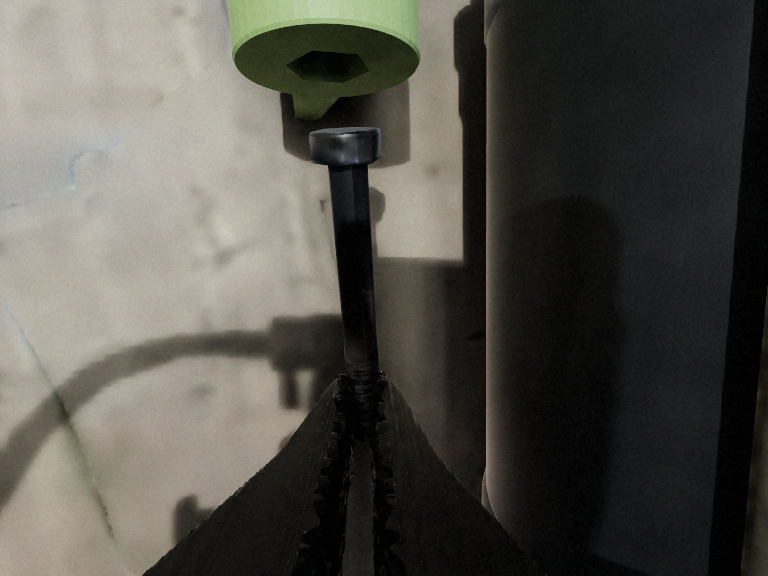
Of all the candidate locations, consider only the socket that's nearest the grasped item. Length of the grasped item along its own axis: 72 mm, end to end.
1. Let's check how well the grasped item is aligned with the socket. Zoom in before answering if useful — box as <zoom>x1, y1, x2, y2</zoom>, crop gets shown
<zoom>90, 0, 560, 470</zoom>
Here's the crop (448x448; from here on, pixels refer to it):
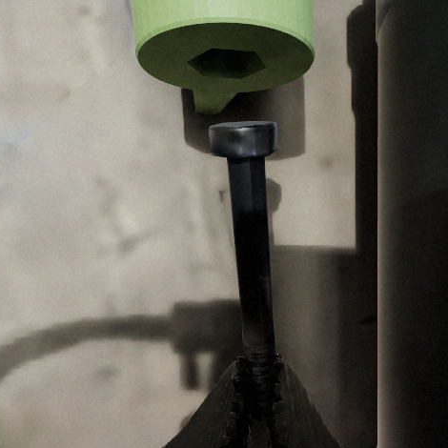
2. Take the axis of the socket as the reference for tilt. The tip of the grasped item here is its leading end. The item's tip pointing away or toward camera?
toward
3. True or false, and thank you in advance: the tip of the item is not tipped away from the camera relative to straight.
True
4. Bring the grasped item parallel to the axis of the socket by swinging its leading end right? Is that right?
Yes
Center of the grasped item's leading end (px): [243, 123]
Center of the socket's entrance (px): [227, 65]
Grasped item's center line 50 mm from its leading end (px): [259, 344]
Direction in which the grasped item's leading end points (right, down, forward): [-0.04, -0.90, -0.43]
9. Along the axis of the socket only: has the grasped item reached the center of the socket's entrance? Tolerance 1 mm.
No
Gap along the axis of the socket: 10.5 mm
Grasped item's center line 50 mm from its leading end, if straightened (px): [255, 378]
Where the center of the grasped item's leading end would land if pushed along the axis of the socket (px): [240, 64]
